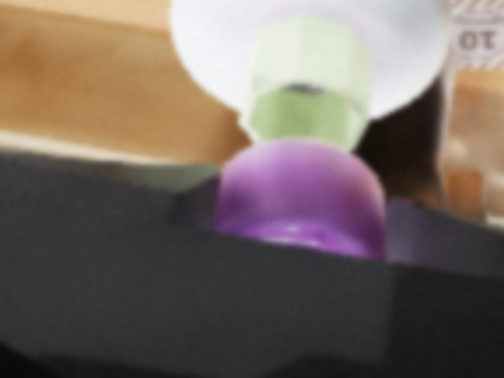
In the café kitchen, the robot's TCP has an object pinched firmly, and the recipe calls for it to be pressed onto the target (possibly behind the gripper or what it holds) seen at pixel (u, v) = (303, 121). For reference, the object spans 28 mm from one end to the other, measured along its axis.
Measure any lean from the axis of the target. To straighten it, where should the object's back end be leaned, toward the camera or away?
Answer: It should be leaned away from the camera.
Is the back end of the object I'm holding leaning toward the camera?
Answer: Yes.
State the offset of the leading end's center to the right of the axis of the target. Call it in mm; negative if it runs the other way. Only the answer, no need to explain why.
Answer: 0
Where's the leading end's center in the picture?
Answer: (297, 198)
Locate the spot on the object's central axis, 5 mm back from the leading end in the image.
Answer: (296, 222)
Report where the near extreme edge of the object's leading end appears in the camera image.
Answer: (302, 135)
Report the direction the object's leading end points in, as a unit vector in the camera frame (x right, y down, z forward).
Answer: [0.06, -0.68, 0.73]
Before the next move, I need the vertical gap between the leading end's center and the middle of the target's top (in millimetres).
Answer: 16 mm
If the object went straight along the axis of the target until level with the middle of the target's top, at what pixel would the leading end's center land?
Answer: (303, 123)
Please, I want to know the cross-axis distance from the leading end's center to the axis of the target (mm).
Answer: 0 mm
